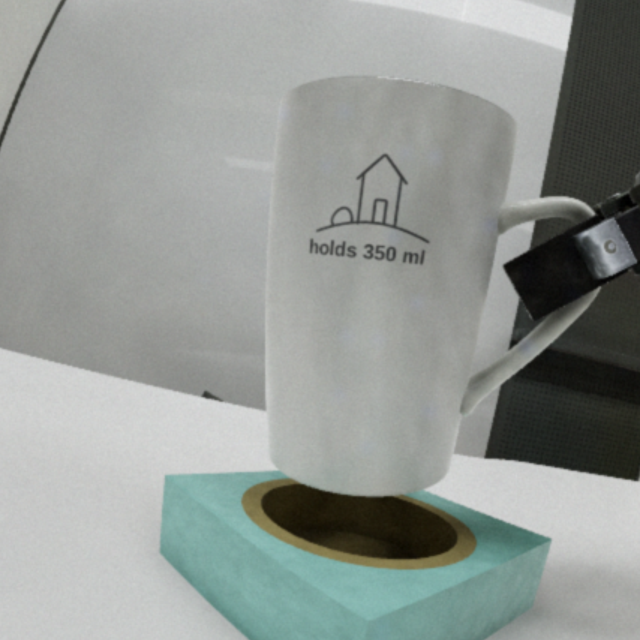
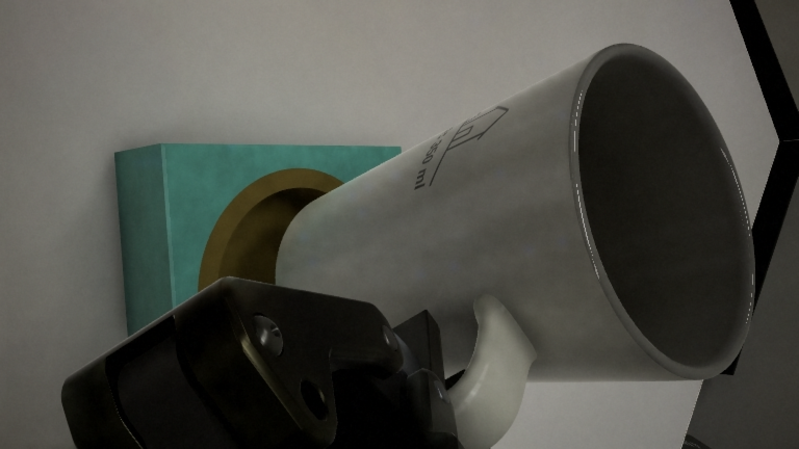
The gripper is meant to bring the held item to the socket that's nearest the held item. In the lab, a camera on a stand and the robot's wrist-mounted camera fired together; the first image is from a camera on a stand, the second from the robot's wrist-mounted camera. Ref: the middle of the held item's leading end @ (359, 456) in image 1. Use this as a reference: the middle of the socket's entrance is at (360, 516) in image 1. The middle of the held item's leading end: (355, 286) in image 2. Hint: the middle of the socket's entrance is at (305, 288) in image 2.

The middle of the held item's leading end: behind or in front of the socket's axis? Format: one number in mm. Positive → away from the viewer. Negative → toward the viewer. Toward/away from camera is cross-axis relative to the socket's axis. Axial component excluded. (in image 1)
2.7
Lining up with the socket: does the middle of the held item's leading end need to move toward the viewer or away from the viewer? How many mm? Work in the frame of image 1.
2.7 mm toward
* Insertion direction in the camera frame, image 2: [-0.71, 0.02, 0.70]
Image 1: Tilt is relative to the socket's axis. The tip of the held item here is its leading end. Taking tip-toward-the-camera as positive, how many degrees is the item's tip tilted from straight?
-10 degrees
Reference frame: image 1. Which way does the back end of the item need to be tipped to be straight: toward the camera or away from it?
The back end needs to be tipped away from the camera.
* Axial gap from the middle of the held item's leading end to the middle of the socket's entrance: 22.9 mm
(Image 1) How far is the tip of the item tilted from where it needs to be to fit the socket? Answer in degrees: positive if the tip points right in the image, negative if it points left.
+6°
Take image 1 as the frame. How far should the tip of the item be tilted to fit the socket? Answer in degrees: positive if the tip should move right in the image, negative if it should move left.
-6°
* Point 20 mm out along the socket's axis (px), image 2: (339, 290)
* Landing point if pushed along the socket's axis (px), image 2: (315, 284)
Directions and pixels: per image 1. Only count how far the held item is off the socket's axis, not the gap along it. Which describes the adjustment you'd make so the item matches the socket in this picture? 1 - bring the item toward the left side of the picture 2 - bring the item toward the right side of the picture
2
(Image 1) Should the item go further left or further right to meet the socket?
right
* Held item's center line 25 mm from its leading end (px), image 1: (364, 393)
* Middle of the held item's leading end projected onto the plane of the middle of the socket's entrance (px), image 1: (348, 511)
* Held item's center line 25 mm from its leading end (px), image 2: (400, 274)
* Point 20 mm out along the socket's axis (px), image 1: (369, 467)
